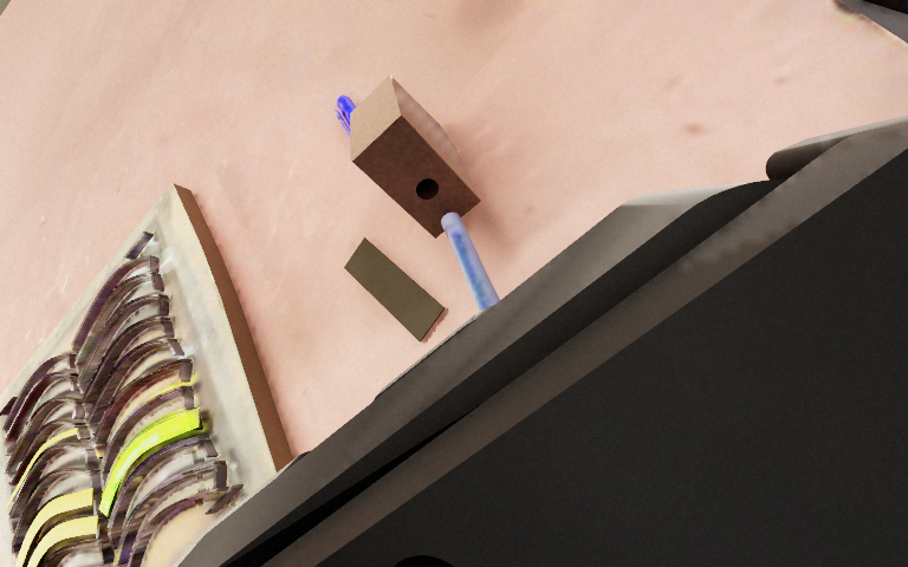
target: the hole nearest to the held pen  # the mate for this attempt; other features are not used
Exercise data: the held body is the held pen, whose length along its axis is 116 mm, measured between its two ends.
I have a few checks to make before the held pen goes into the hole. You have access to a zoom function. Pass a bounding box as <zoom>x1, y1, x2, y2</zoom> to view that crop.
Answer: <zoom>360, 160, 500, 300</zoom>
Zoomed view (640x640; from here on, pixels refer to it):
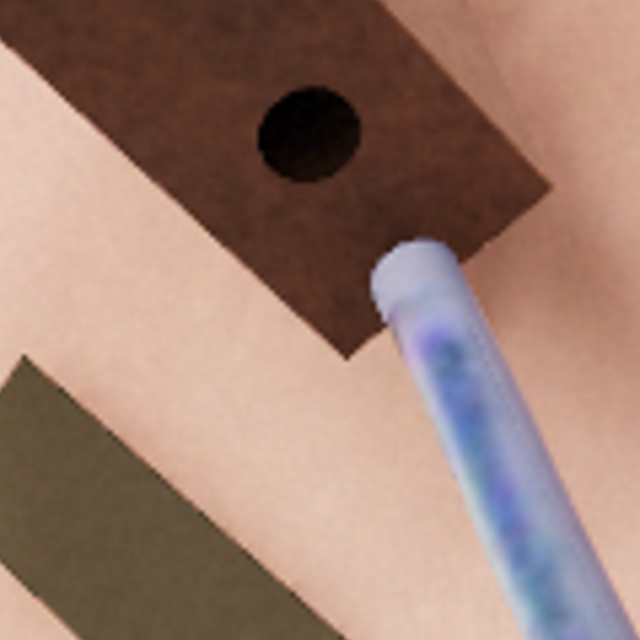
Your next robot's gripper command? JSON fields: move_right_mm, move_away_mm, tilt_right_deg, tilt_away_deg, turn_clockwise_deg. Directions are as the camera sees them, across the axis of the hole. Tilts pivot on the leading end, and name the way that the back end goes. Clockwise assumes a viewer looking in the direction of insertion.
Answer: {"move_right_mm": -4.6, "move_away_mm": -12.4, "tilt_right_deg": -5, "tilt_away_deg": -11, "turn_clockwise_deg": 0}
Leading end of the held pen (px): (414, 277)
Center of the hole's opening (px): (309, 135)
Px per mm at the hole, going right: 12.3
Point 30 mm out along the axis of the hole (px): (364, 320)
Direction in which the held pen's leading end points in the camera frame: [-0.29, -0.69, 0.66]
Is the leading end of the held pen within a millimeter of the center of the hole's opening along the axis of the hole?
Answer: No
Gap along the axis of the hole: 5.5 mm
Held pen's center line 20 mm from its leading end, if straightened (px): (458, 406)
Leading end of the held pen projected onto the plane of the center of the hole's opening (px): (403, 246)
